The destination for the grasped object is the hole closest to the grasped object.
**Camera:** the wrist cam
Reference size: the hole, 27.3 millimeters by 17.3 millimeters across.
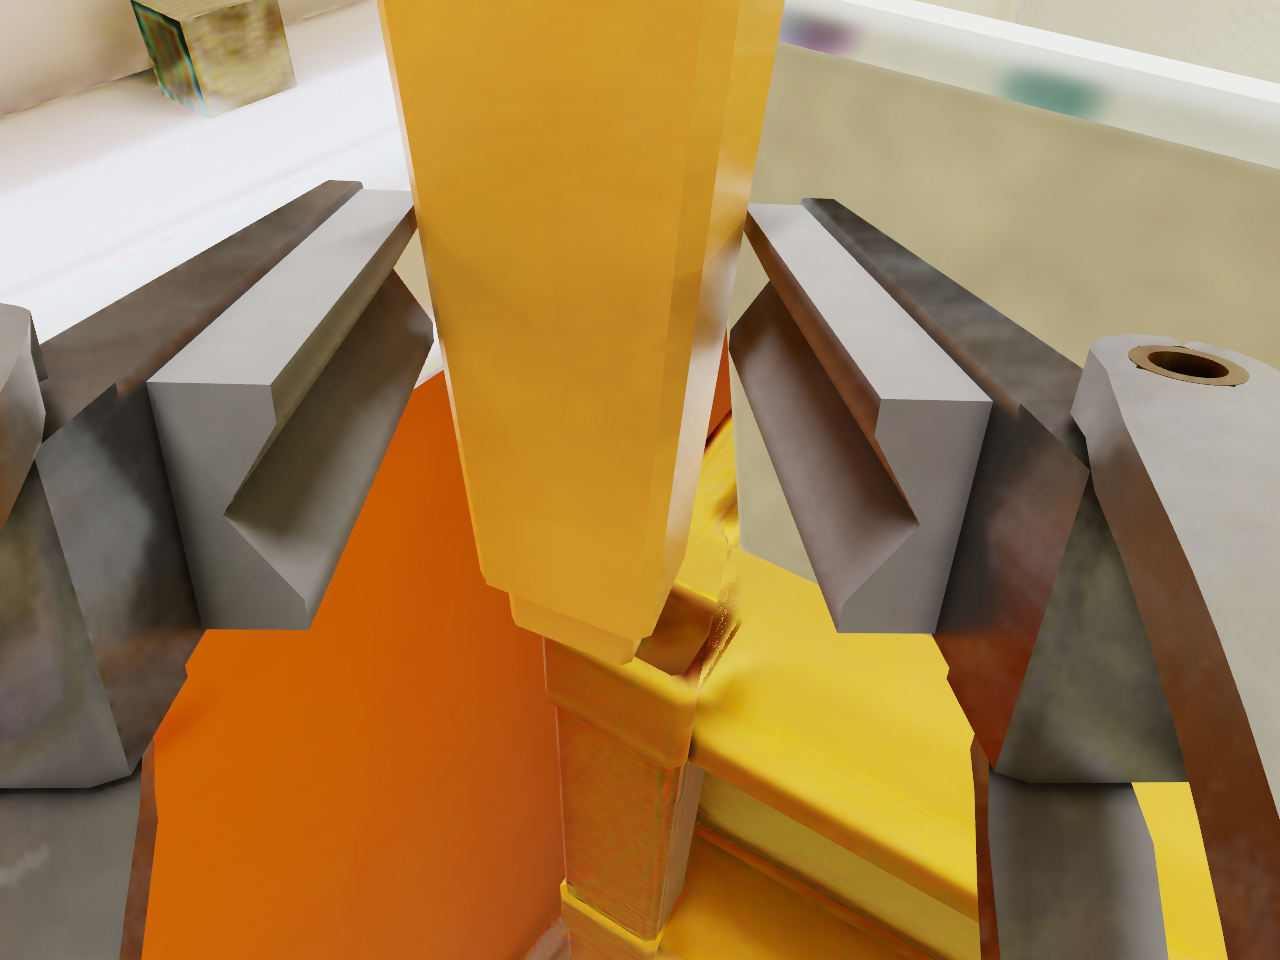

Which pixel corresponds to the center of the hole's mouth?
(642, 619)

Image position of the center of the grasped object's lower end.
(583, 611)

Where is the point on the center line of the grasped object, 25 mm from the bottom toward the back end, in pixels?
(584, 548)

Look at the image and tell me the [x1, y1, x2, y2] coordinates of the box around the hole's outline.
[563, 563, 719, 681]

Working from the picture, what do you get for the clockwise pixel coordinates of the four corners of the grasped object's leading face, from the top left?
(542, 558), (657, 601), (628, 669), (508, 622)

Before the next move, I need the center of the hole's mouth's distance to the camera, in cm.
18.9 cm

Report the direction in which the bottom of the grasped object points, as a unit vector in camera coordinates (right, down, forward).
[-0.05, 0.58, 0.81]

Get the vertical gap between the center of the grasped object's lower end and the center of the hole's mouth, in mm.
2.8 mm

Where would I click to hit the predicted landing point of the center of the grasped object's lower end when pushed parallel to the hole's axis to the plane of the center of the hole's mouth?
(583, 619)

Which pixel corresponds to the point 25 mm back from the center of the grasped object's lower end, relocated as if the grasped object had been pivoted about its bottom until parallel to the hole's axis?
(583, 532)

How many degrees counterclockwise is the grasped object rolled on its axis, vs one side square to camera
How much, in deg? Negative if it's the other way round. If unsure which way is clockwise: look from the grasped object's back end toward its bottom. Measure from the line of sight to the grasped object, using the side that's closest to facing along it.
-23

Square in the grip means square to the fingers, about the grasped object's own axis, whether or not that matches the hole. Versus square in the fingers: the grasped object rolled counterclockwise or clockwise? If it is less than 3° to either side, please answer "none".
Clockwise

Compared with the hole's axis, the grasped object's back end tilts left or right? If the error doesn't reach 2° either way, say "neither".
neither

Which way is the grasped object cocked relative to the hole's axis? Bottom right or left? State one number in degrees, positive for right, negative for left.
-1

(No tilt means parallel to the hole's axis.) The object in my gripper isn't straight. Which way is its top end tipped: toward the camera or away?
Toward the camera.

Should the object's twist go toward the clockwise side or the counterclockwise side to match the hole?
clockwise

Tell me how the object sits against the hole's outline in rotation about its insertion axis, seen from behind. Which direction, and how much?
Counterclockwise, 9 degrees

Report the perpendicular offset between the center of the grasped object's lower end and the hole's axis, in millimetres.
12.0 mm
